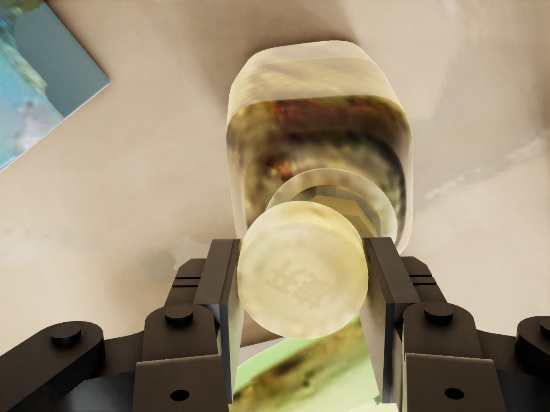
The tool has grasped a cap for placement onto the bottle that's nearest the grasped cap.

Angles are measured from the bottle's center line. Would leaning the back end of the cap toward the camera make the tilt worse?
Yes

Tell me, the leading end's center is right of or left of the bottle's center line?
Left

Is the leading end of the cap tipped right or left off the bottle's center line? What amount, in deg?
2 deg left

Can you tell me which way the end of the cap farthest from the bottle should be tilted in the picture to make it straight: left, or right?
Left

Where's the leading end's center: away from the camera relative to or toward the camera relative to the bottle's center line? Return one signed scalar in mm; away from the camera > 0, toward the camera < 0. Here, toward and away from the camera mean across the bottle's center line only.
-1.6

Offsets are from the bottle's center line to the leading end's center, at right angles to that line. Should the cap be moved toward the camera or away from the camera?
away from the camera

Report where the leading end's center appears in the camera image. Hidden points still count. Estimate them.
x=301, y=257

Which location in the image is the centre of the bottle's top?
x=330, y=256

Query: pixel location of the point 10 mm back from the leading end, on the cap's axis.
x=303, y=274

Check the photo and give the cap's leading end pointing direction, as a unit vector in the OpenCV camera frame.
[-0.01, -0.31, 0.95]

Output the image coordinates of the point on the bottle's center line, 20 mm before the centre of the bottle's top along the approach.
x=336, y=297

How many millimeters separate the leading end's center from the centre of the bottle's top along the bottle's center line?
2.1 mm

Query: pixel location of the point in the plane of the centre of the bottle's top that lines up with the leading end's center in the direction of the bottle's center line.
x=301, y=253
